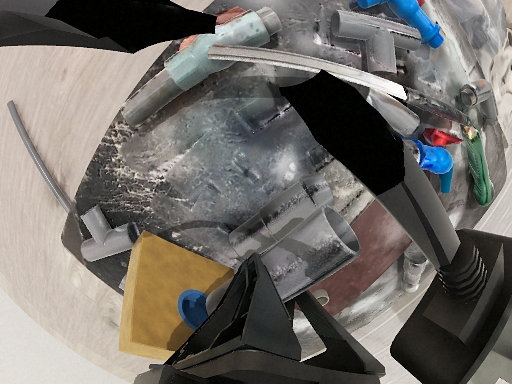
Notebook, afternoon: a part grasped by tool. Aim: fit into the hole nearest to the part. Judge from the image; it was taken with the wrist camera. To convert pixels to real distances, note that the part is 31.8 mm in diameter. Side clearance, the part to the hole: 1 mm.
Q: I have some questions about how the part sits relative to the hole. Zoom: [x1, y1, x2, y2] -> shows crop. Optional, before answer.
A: [120, 160, 330, 370]
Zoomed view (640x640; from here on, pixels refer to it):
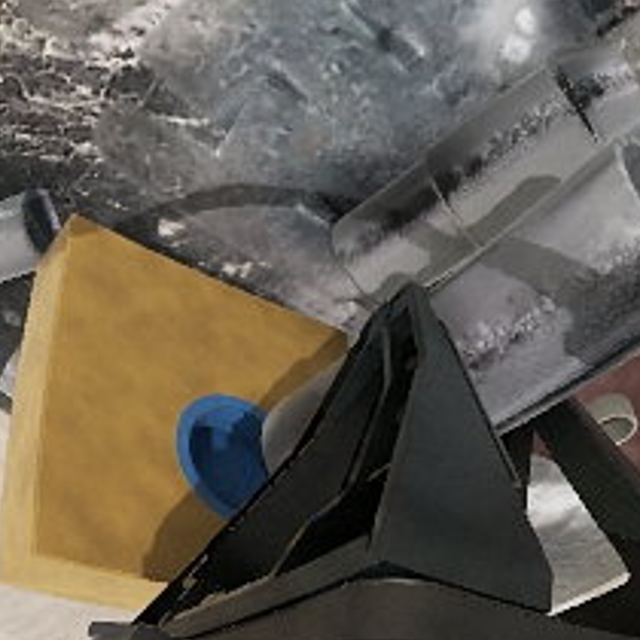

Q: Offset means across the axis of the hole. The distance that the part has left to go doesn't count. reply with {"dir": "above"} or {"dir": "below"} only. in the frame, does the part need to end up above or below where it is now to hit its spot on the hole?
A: {"dir": "above"}

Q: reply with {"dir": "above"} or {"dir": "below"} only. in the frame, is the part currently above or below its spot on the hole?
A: {"dir": "below"}

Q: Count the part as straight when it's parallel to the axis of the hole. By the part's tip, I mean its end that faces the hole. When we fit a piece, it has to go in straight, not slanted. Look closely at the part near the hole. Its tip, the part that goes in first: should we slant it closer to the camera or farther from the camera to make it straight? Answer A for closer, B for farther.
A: A

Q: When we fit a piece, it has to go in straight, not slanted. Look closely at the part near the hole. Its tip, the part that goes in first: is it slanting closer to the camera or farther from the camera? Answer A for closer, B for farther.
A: B

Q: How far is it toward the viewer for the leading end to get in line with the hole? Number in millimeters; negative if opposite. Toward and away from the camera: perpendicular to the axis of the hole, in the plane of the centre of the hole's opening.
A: -0.5

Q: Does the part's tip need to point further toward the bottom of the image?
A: Yes

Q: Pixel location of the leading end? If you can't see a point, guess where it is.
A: [318, 453]

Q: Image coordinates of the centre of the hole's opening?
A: [243, 460]

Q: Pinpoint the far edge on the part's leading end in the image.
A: [355, 425]

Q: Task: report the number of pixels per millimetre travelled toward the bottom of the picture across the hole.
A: 3.7

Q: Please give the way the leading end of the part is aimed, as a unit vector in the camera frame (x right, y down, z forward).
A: [-0.62, 0.65, 0.44]

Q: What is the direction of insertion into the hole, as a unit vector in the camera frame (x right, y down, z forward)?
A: [-0.68, 0.69, 0.26]

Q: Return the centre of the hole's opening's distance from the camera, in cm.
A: 19.2 cm

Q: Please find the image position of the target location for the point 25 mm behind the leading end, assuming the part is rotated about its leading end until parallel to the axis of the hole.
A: [384, 406]

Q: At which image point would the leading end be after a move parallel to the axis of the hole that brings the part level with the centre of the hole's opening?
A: [264, 489]

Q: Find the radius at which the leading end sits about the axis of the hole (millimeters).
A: 9.7
